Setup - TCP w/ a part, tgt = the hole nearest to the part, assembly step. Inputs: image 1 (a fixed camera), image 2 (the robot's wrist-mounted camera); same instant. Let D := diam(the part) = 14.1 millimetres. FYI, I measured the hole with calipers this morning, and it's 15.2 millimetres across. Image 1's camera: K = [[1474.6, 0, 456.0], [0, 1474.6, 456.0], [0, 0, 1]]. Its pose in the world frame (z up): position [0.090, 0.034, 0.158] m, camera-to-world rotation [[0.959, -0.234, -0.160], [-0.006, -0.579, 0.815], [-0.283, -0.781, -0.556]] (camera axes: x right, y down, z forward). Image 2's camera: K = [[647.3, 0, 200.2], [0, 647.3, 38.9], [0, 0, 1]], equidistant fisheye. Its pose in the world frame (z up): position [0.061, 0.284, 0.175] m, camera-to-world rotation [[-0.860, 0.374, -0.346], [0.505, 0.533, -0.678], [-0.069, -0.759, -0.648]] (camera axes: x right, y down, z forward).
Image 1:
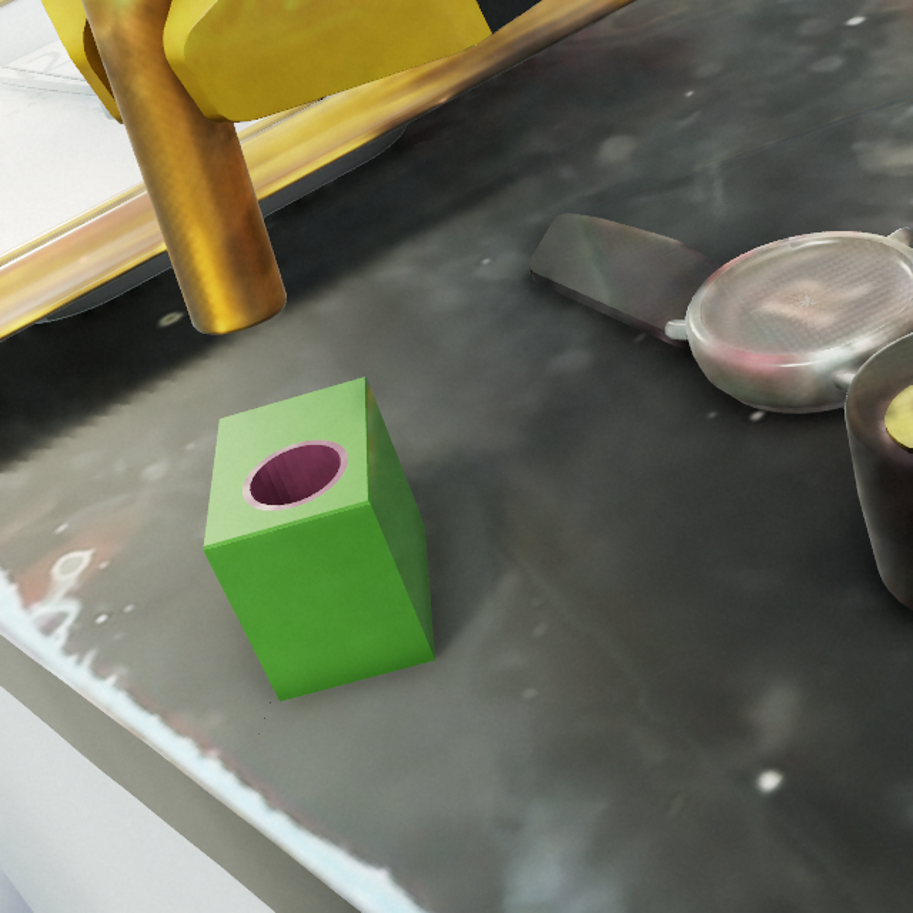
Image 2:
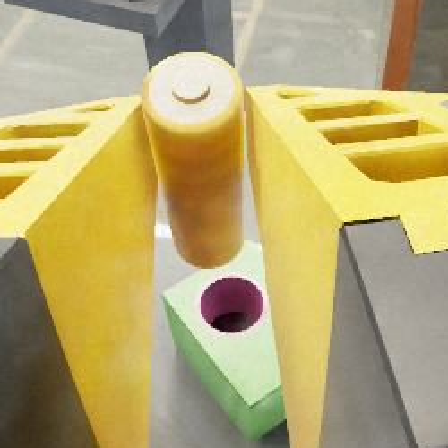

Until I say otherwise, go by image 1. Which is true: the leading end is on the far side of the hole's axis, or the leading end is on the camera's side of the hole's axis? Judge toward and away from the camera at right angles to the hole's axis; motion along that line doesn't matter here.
camera's side
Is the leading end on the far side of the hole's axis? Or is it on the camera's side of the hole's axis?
camera's side
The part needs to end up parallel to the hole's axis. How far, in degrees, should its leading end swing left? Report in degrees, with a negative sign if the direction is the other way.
-5
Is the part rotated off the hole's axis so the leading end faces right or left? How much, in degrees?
5 degrees left
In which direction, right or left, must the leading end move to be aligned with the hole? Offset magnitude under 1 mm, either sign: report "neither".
left
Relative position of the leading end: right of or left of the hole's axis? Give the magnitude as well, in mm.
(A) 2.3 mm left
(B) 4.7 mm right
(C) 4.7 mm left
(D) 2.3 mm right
D
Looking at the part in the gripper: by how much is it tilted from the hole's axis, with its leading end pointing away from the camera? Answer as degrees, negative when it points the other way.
-5
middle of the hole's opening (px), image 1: (295, 474)
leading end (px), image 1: (241, 314)
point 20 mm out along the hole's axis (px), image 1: (249, 371)
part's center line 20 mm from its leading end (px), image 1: (199, 184)
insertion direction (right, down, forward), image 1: [0.28, 0.78, 0.56]
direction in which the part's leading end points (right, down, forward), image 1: [0.22, 0.85, 0.47]
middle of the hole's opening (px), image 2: (231, 304)
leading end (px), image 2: (209, 238)
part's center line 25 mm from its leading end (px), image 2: (201, 176)
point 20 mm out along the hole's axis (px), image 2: (229, 263)
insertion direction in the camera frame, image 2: [0.07, 0.76, 0.65]
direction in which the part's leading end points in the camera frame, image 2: [0.06, 0.67, 0.74]
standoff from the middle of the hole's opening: 30.5 mm
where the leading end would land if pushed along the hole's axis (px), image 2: (216, 304)
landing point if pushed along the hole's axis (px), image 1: (312, 477)
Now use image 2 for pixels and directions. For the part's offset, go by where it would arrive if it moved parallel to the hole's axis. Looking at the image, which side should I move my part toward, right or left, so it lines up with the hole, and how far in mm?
Right, 3.6 mm
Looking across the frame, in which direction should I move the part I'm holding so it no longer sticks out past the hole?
To the right.
